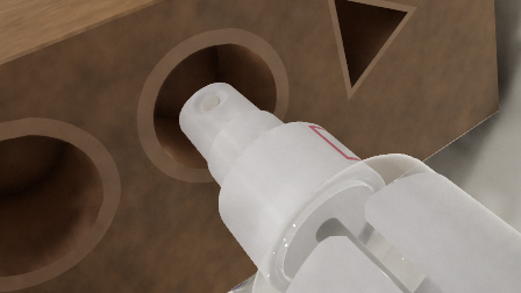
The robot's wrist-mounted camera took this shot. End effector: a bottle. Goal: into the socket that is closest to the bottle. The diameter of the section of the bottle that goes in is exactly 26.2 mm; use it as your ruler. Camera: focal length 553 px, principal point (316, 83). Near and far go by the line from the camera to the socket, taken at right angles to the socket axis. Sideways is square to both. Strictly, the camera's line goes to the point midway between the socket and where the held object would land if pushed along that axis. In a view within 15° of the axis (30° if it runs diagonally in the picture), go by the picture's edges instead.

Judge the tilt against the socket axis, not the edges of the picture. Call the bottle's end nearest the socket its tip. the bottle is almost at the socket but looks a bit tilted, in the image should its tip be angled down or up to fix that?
its tip should be angled down.
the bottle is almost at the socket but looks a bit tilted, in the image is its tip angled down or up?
its tip is angled up.
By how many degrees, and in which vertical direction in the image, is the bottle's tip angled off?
3.9° up
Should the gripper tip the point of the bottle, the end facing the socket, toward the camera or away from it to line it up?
Away from it
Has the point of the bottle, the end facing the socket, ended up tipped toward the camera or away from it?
Toward the camera
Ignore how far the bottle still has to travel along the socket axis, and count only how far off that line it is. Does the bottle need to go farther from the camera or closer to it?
Farther from the camera, by 5 mm.
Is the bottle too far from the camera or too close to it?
Too close to the camera, by 5 mm.
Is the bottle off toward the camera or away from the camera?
toward the camera
